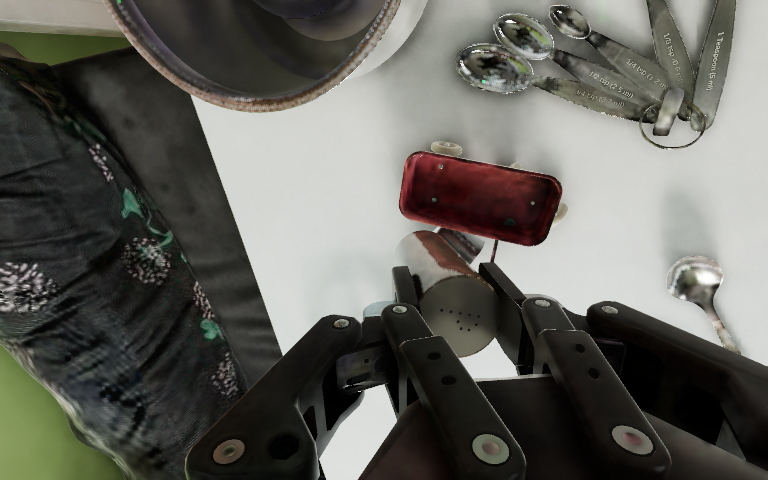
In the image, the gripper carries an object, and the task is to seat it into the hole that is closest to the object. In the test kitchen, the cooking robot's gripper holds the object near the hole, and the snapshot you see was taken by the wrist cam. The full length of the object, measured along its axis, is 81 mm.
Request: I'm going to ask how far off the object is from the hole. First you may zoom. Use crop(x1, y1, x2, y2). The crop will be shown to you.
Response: crop(220, 50, 560, 390)
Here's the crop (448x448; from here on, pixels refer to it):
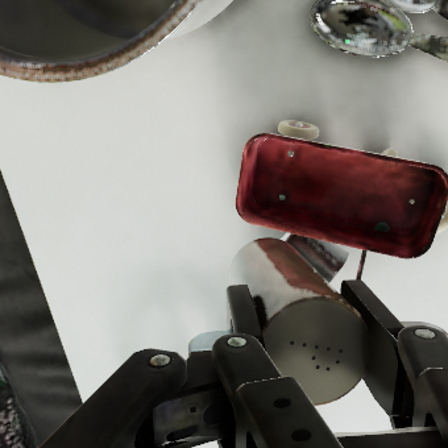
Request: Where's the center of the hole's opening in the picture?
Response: (336, 197)
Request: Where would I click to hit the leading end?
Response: (266, 274)
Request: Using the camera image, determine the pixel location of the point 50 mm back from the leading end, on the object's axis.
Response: (291, 314)
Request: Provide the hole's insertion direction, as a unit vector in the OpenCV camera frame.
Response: [0.27, -0.41, 0.87]
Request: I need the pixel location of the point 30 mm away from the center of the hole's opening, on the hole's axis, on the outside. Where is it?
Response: (332, 219)
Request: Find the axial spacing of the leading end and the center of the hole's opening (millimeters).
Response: 49.5 mm
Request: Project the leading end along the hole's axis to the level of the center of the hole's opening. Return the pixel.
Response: (283, 231)
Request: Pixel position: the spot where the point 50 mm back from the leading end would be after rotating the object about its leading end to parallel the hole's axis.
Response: (240, 339)
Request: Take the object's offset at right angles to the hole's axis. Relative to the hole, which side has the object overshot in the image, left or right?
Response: Left
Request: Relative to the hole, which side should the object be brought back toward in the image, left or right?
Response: Right
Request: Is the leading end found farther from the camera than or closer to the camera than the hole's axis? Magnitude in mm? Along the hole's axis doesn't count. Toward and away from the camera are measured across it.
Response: farther, 25.1 mm
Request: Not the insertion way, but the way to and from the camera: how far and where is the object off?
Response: 25.1 mm too far from the camera
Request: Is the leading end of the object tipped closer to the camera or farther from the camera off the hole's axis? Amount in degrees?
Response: farther, 16 deg
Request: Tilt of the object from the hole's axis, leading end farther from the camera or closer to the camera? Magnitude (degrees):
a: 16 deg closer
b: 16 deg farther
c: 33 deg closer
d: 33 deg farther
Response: b
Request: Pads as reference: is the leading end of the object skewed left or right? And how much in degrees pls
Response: left, 1 deg
